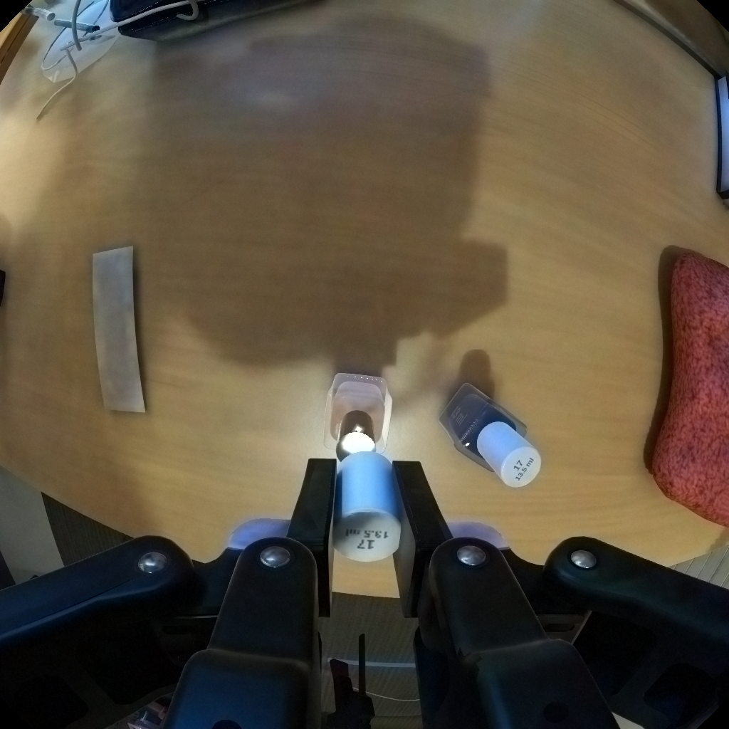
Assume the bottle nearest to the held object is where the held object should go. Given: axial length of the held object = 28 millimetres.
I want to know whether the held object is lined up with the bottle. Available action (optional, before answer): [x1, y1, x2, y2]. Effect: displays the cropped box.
[290, 420, 460, 590]
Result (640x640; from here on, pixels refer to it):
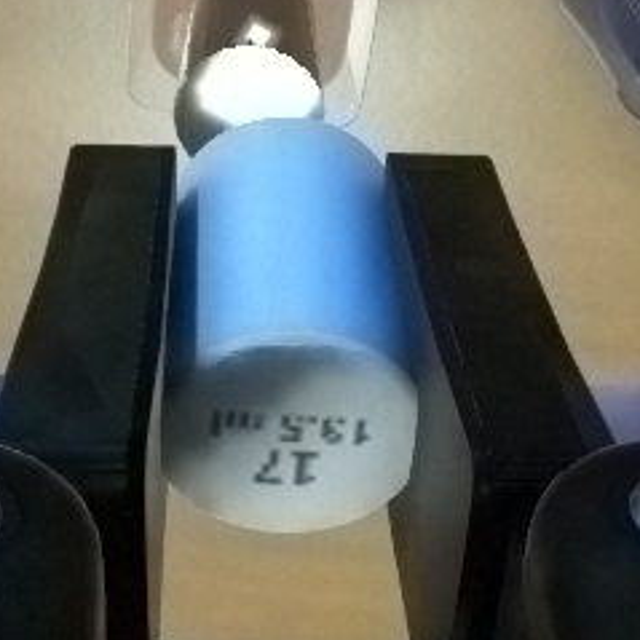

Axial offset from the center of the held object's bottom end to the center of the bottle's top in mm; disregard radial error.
13.6 mm

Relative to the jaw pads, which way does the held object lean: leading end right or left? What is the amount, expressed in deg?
1° right

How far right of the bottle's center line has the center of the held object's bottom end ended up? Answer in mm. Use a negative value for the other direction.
3.0

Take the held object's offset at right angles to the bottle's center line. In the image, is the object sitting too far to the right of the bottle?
Yes

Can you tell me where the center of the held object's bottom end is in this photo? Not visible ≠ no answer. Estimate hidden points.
[285, 212]

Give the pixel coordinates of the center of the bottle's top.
[249, 116]

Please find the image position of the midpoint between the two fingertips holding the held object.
[276, 268]

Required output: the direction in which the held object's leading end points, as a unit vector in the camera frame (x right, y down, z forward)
[-0.01, -0.21, 0.98]

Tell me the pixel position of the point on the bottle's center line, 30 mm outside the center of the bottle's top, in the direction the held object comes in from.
[241, 296]

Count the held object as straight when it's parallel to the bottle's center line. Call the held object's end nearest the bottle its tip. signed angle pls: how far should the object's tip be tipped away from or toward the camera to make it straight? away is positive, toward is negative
+3°

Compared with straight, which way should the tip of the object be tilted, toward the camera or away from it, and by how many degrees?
Away from the camera, 3°

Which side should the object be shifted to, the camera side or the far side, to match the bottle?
The camera side, 2.3 mm.

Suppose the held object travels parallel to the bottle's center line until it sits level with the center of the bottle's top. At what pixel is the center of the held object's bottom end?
[283, 140]
